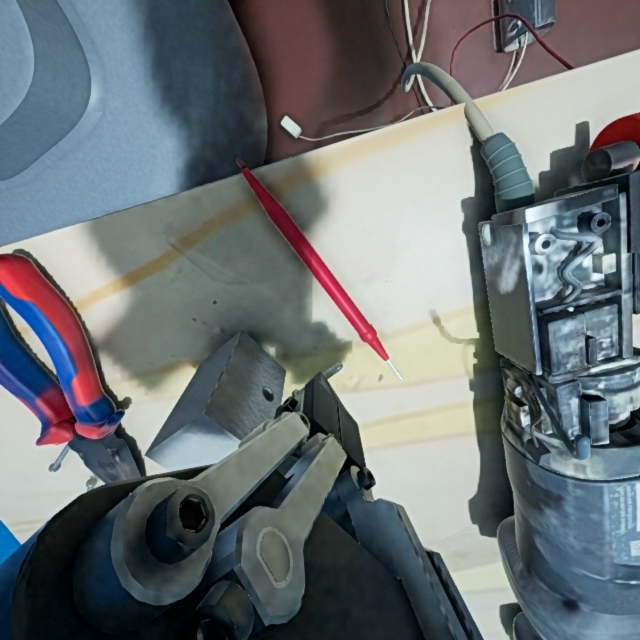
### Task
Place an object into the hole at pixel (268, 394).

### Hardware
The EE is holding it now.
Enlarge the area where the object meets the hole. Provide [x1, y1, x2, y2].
[250, 350, 360, 460]
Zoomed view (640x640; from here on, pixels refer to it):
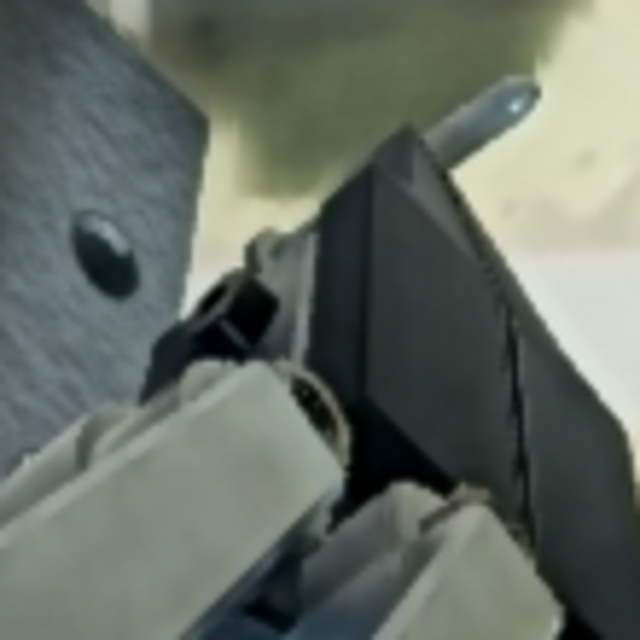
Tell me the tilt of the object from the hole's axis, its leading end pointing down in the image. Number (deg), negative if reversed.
2
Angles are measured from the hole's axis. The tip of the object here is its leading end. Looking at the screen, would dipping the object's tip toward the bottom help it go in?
No
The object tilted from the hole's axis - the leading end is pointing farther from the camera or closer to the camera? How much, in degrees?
farther, 4°
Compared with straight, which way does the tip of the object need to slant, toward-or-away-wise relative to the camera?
Toward the camera
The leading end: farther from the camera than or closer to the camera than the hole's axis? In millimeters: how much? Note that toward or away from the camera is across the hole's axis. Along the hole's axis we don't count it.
farther, 6.5 mm
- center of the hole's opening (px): (106, 257)
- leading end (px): (261, 277)
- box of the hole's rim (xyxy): [73, 216, 137, 299]
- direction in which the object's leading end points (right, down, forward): [-0.74, 0.59, 0.33]
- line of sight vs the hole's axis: 58°
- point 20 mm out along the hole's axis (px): (279, 140)
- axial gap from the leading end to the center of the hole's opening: 8.4 mm
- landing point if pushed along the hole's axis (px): (192, 323)
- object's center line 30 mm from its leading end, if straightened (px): (530, 103)
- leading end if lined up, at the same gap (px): (176, 209)
